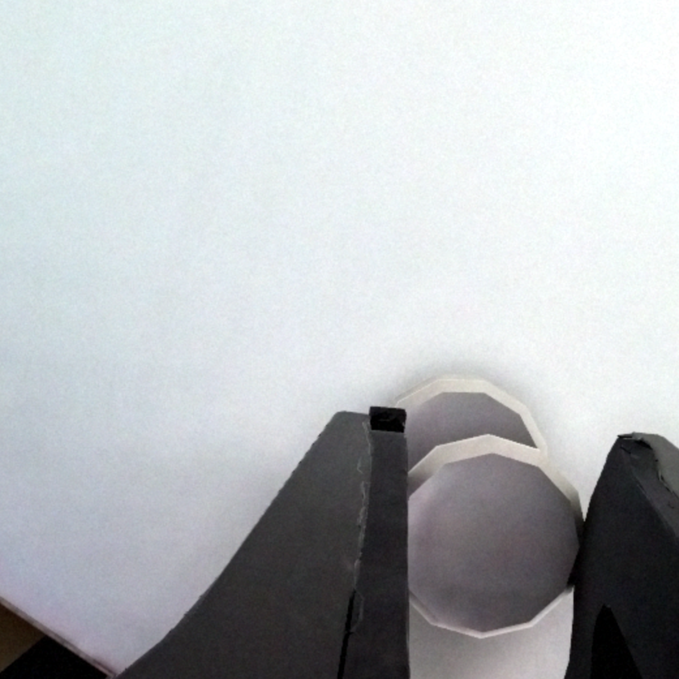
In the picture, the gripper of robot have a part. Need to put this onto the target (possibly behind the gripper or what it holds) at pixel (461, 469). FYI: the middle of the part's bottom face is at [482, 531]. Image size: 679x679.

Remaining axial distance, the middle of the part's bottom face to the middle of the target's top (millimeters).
Unclear when looking along the axis: roughly 6 to 17 mm. A look from the side would help.
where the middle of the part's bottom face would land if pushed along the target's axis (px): [474, 513]
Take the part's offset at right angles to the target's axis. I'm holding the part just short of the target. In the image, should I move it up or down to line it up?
up
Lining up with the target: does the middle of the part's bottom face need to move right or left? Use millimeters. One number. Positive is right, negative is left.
-1.2
